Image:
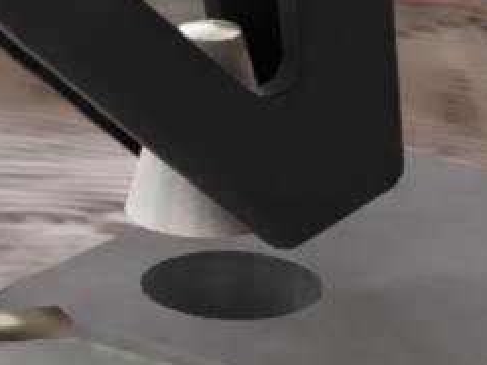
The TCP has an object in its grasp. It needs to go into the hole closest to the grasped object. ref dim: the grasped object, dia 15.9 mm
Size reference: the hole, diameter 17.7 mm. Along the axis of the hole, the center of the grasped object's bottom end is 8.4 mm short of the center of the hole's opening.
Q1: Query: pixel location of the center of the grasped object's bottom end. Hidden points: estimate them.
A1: [208, 210]

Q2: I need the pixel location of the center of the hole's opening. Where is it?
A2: [231, 285]

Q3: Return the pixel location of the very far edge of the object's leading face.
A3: [209, 179]

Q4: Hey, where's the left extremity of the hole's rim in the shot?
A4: [139, 281]

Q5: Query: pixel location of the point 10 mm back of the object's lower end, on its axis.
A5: [208, 112]

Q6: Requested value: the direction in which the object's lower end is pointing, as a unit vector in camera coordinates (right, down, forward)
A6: [-0.02, 0.93, 0.38]

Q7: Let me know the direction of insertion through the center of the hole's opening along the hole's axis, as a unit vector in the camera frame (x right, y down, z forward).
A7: [-0.05, 0.93, 0.37]

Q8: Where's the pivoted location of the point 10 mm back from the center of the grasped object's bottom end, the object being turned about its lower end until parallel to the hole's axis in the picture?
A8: [211, 112]

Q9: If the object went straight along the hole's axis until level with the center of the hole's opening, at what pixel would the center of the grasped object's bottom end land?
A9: [205, 291]

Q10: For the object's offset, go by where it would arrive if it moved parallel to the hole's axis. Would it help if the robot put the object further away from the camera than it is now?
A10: Yes

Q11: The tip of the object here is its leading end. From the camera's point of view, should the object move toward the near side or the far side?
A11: Toward the far side.

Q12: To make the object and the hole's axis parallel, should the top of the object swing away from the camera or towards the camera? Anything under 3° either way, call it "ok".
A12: ok
